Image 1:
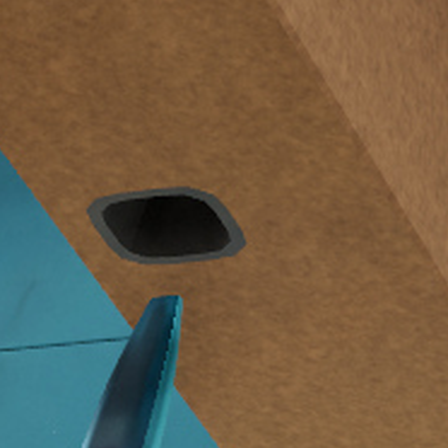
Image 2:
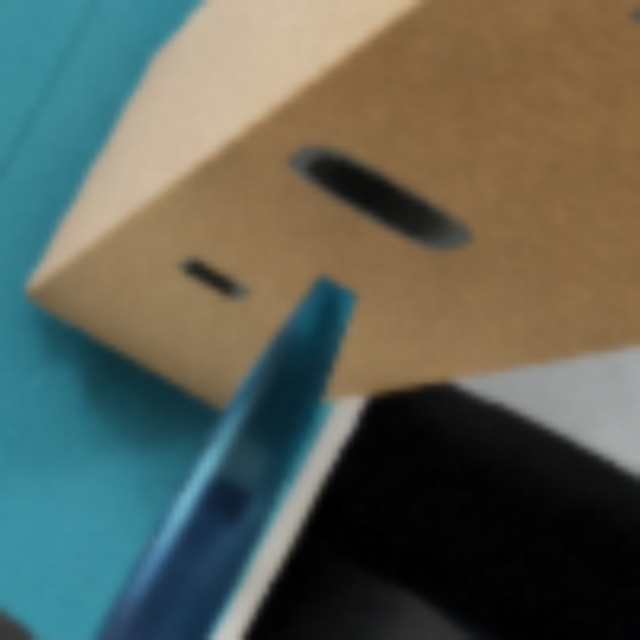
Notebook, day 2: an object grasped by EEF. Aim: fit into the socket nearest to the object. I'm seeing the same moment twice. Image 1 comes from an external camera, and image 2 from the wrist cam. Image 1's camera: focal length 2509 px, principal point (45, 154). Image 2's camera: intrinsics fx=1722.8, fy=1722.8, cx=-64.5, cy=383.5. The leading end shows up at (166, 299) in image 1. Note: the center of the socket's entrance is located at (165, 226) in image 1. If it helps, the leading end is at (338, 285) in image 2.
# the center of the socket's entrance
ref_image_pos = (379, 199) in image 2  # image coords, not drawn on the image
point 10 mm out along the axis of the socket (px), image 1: (138, 305)
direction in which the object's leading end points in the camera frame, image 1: [0.28, -0.76, 0.58]
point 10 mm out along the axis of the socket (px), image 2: (323, 304)
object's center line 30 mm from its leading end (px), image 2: (169, 604)
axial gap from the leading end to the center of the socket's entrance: 7 mm
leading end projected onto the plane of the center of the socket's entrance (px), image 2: (378, 210)
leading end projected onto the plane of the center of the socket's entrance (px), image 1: (186, 242)
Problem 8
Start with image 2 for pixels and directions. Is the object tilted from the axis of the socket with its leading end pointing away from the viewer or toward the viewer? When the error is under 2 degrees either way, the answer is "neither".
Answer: neither
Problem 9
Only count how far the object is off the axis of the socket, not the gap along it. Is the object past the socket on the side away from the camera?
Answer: Yes
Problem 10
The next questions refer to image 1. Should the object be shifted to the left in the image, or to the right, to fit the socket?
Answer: It should be shifted to the left.
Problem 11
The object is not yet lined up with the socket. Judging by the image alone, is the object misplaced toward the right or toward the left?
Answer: Toward the right
